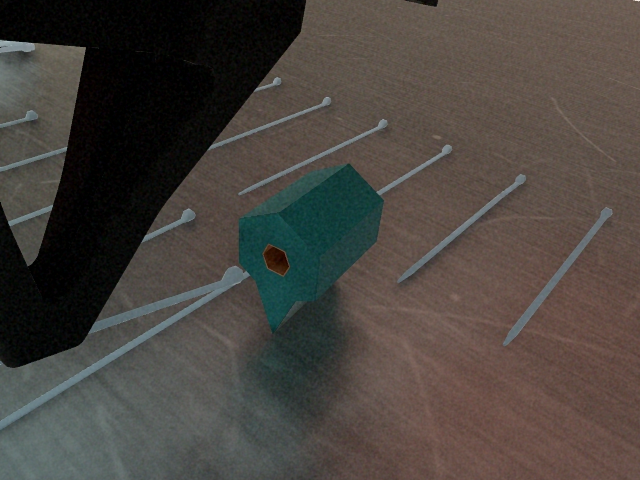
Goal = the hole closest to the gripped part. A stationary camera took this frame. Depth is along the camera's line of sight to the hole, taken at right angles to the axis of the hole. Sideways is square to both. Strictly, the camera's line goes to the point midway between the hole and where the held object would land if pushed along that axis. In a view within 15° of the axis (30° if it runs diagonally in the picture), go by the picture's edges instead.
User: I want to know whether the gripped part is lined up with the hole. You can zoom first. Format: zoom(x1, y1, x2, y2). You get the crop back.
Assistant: zoom(150, 190, 330, 370)
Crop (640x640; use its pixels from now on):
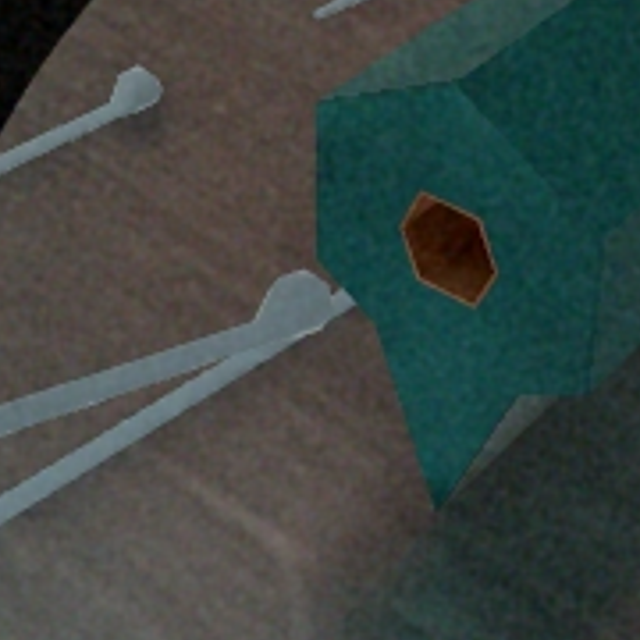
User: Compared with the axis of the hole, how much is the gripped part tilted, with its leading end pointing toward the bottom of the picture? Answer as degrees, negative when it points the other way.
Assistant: 15
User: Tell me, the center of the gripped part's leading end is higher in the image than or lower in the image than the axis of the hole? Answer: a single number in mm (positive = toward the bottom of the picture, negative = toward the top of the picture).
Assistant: -3.1
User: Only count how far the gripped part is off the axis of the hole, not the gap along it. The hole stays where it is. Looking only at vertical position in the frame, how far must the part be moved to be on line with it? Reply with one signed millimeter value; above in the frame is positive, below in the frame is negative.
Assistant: -3.1 mm
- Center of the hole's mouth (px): (448, 250)
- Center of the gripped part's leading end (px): (324, 295)
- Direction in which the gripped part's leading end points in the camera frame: [0.62, -0.20, 0.76]
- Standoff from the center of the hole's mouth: 13.2 mm
